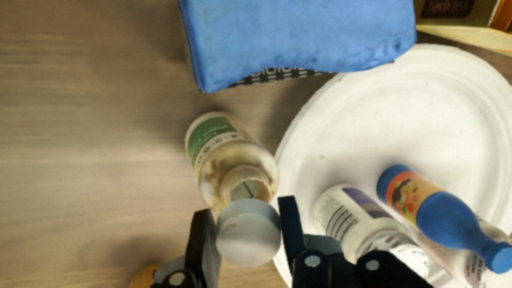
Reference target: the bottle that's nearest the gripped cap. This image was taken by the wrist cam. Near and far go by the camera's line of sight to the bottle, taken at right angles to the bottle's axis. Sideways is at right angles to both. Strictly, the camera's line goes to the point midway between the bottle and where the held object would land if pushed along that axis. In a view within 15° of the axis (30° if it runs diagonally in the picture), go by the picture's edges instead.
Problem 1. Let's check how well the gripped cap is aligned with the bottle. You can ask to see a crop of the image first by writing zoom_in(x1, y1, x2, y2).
zoom_in(150, 130, 300, 280)
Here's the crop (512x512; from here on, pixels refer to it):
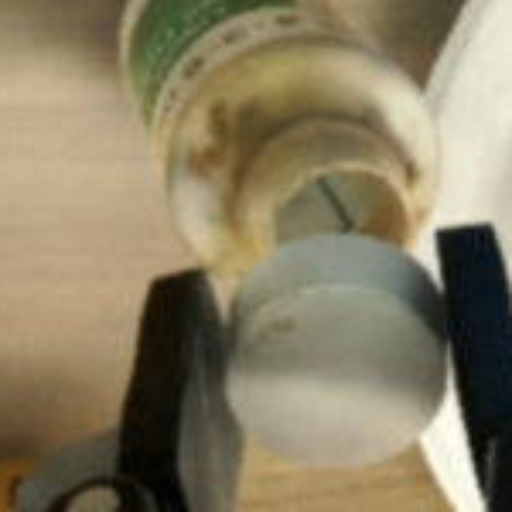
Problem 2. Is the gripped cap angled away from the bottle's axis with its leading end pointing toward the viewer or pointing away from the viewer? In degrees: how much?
Toward, 2°
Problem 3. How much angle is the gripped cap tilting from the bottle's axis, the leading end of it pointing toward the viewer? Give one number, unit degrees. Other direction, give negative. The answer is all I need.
2
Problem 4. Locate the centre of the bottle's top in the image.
[343, 233]
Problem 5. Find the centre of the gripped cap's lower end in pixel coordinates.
[336, 324]
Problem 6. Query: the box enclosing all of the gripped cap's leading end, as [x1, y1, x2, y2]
[227, 231, 446, 411]
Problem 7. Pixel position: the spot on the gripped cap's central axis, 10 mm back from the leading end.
[337, 376]
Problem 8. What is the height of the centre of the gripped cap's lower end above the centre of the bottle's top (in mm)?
21.9 mm
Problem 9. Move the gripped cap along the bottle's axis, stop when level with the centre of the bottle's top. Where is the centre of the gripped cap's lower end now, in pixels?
[297, 251]
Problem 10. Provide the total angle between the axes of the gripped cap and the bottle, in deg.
16°
